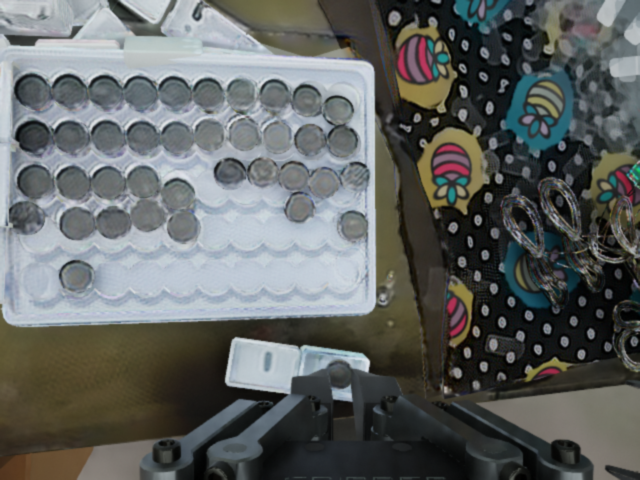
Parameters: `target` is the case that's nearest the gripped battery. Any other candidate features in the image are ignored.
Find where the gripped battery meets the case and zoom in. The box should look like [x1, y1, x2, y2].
[290, 300, 430, 440]
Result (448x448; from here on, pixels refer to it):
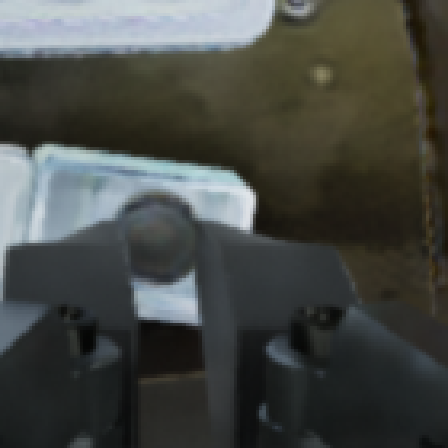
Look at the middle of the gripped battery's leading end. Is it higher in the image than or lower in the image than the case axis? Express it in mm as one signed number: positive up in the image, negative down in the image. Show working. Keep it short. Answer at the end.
Leading end at (155, 233), case at (138, 243)
Gap along the axis ≈ 2.9 mm
Pushed straight in, it lands at (151, 227)
Its miss has a component of 15.9 px up in the image
Scale that way ≈ 8.11 px/mm
Offset = 15.9 / 8.11 = 2.0 mm
Final answer: +2.0
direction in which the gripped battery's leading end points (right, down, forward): [-0.02, -0.09, 1.00]
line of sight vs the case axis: 18°
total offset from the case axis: 2.5 mm
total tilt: 9°
